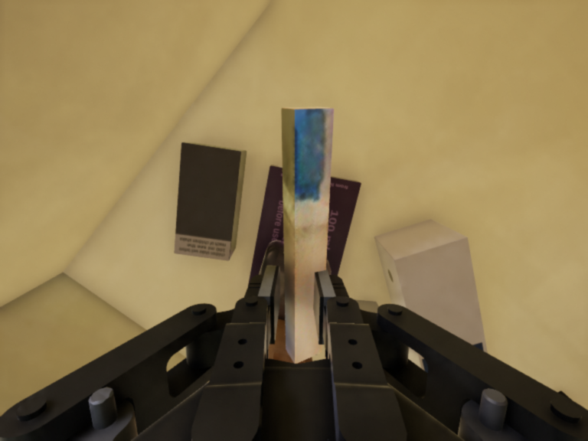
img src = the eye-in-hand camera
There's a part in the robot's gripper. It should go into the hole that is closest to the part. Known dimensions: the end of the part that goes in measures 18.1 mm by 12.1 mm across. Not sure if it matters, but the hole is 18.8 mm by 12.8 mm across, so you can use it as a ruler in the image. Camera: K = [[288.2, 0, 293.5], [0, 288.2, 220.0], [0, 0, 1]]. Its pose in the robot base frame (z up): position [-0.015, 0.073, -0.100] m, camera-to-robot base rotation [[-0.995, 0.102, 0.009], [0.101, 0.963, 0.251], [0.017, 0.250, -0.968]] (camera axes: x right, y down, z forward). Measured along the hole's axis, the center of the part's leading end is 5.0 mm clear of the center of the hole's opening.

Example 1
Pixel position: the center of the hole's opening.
[289, 363]
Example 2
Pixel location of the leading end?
[303, 351]
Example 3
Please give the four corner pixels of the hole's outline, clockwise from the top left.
[273, 352], [304, 358], [306, 375], [272, 368]
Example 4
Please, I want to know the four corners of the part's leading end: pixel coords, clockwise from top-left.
[285, 349], [311, 338], [322, 352], [294, 365]
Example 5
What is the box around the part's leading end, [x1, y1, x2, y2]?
[285, 338, 322, 365]
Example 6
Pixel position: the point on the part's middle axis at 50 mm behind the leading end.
[304, 279]
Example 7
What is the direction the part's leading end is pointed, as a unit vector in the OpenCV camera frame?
[0.00, 0.92, 0.40]
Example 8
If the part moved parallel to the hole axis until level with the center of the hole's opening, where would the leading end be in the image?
[301, 358]
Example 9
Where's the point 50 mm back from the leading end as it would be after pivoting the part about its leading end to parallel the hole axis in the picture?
[328, 275]
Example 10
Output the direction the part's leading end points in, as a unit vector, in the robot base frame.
[0.10, 0.98, -0.16]
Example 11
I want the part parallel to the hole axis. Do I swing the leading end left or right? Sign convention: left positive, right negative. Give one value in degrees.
13
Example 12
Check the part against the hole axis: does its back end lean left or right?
left
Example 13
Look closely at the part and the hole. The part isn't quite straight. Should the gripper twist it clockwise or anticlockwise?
clockwise
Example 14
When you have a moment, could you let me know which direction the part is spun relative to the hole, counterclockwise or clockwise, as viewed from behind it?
Counterclockwise
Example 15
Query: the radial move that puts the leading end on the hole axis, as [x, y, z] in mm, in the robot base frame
[6.7, -2.6, 6.3]
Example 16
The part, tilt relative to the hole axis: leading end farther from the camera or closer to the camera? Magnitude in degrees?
farther, 13°
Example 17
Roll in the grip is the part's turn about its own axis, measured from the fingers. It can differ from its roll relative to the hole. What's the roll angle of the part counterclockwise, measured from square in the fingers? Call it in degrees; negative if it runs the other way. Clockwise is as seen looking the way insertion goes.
27
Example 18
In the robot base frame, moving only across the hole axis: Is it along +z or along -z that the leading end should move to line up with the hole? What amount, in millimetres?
+z, 6.3 mm
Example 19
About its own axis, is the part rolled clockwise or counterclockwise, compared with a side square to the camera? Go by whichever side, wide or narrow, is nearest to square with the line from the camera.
counterclockwise
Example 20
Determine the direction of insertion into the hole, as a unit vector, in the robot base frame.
[0.36, 0.93, 0.00]
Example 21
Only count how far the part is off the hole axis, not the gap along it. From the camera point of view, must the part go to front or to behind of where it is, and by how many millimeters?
To front, 7.9 mm
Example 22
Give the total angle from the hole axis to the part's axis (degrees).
18°
